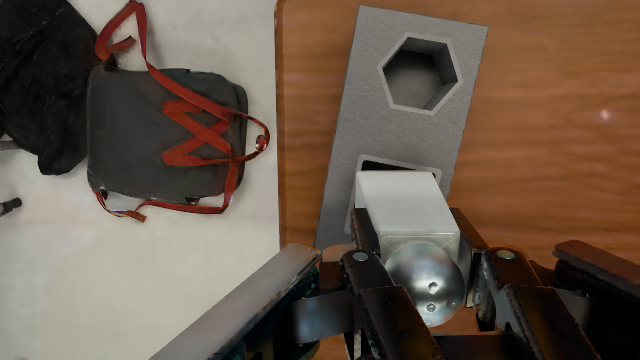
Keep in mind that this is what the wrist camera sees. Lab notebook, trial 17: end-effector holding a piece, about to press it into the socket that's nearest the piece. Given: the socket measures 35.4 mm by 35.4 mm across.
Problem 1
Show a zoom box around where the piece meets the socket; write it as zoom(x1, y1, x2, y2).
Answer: zoom(240, 80, 510, 350)
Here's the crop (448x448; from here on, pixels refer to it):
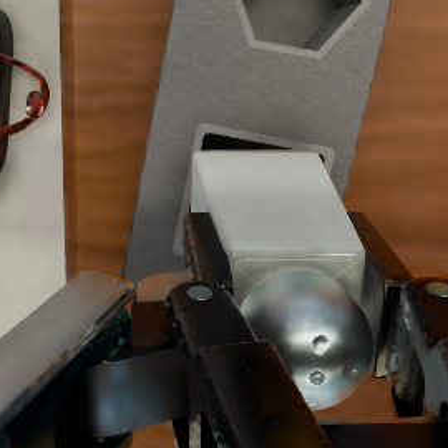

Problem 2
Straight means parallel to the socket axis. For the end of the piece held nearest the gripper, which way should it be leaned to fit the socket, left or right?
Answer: left

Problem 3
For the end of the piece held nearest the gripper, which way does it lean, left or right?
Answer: right

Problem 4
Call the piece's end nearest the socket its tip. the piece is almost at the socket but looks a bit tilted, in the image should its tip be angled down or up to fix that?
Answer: its tip should be angled down.

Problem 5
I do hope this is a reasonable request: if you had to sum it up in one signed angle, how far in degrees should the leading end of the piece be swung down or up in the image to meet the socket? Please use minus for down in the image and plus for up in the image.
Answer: -10°

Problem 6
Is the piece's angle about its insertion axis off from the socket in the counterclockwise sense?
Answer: Yes.
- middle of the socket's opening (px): [252, 202]
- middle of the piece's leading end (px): [251, 206]
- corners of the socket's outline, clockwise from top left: [204, 131], [326, 155], [298, 271], [181, 247]
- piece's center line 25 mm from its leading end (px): [266, 245]
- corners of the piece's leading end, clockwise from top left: [192, 149], [317, 148], [308, 261], [189, 261]
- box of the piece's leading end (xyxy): [189, 148, 317, 261]
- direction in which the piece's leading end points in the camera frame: [0.01, -0.33, 0.94]
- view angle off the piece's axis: 24 degrees

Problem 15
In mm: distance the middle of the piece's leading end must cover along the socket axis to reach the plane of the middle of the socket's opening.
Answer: Unclear when looking along the axis: roughly 0 to 12 mm. A side view would help.
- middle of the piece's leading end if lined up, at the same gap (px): [253, 206]
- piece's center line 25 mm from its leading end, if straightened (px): [258, 228]
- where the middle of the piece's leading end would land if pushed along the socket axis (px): [250, 202]
